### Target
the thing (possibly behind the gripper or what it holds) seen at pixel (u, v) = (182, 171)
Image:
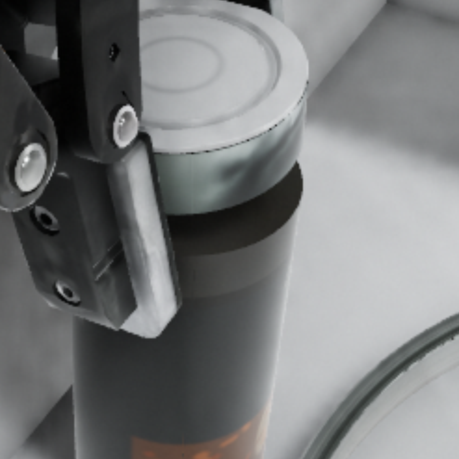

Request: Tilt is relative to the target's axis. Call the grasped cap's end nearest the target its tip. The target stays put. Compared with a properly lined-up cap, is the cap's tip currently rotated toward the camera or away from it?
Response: The tip is rotated 4° away from the camera.

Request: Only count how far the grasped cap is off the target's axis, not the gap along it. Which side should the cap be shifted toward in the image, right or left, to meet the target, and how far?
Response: Right, 1.0 mm

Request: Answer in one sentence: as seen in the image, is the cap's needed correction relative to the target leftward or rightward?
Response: Its needed correction is rightward.

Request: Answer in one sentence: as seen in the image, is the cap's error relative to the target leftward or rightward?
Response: Its error is leftward.

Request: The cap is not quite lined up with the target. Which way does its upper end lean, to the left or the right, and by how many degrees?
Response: To the left, 3°

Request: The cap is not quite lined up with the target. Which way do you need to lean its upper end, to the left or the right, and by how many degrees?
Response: To the right, 3°
